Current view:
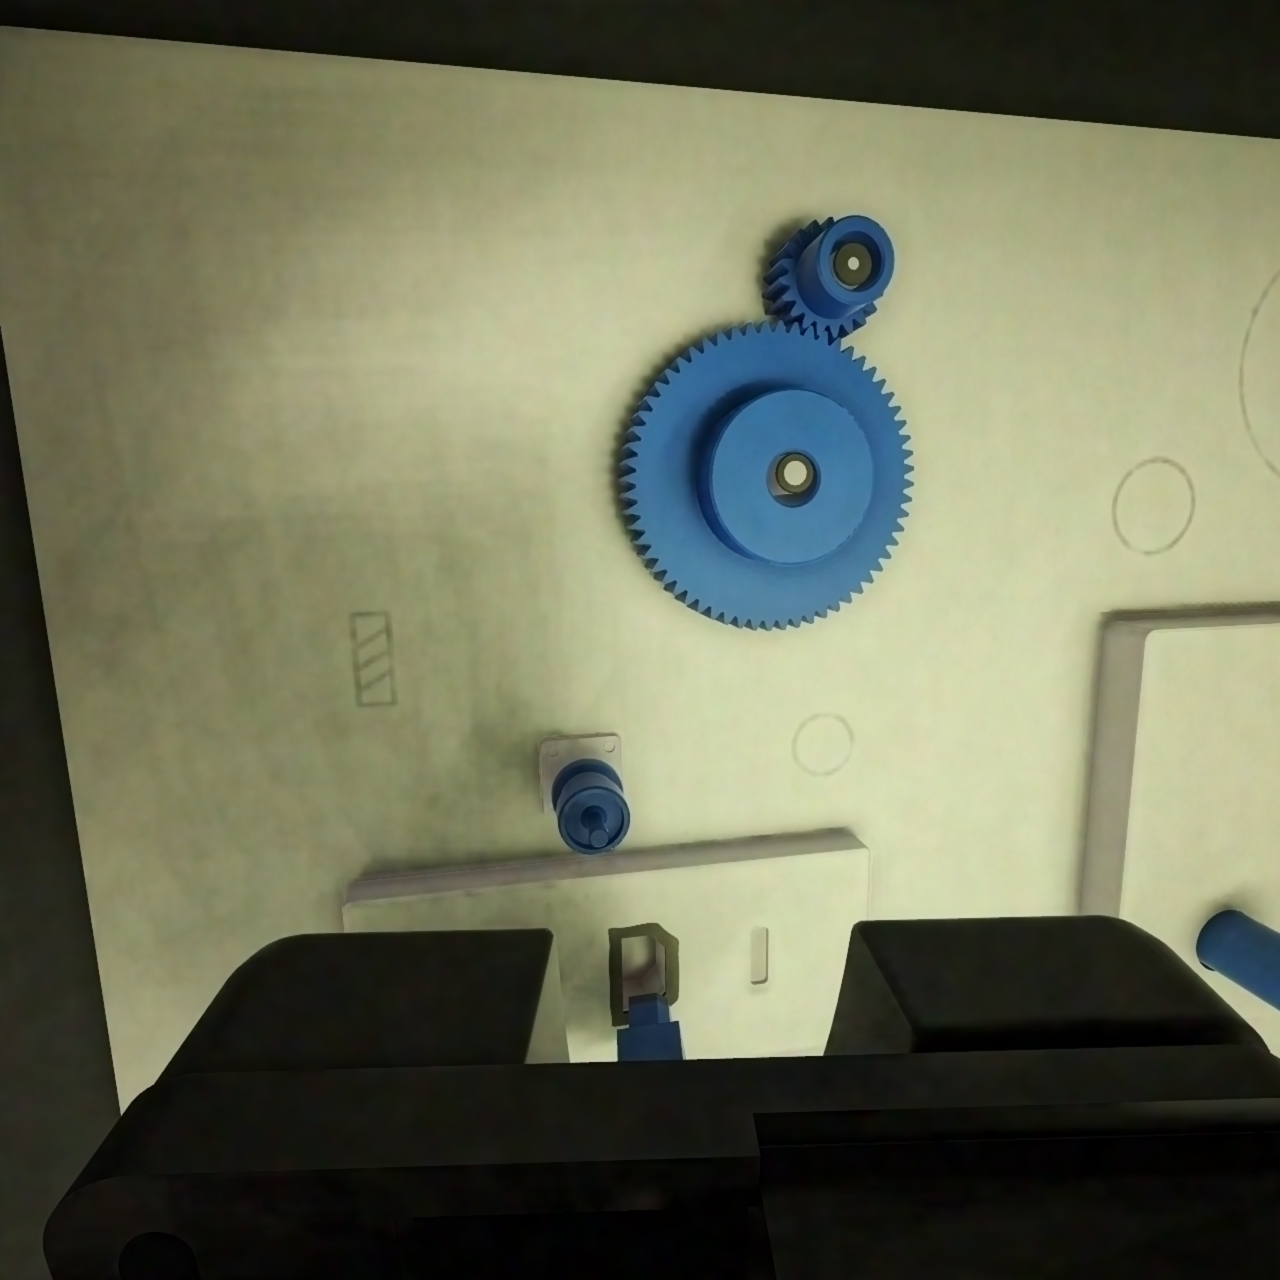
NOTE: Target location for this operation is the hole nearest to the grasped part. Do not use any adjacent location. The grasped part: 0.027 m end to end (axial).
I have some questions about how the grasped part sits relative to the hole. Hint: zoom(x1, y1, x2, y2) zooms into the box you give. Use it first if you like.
zoom(510, 900, 730, 1120)
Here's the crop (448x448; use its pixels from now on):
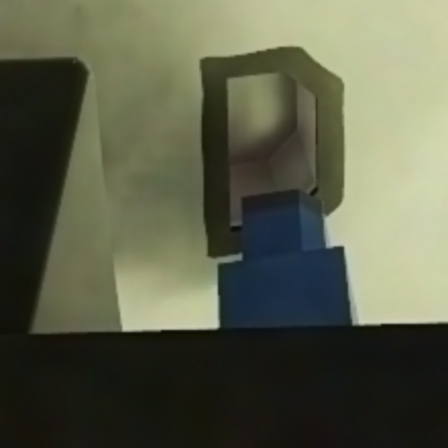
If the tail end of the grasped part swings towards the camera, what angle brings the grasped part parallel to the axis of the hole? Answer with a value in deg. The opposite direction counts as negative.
5
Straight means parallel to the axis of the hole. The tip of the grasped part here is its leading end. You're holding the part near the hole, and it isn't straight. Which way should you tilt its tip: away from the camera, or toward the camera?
away
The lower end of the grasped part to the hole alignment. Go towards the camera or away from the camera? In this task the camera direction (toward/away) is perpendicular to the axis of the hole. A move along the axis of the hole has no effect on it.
Towards
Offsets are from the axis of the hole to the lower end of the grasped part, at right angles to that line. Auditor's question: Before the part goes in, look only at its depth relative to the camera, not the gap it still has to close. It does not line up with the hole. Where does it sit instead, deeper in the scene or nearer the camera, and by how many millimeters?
Deeper in the scene, 5.5 mm
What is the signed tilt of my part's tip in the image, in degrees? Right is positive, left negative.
11°
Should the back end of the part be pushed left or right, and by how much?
Right, 11°
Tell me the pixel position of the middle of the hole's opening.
(273, 150)
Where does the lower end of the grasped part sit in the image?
(293, 254)
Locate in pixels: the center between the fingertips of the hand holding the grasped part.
(295, 395)
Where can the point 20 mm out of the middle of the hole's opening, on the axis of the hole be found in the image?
(312, 275)
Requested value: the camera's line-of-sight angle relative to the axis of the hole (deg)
35°
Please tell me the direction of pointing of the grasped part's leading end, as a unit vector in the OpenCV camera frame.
[-0.03, -0.29, 0.96]
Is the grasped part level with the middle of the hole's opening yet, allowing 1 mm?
No
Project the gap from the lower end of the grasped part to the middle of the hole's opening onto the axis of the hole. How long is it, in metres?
0.0094 m
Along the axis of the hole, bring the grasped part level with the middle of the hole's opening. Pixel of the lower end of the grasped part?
(276, 197)
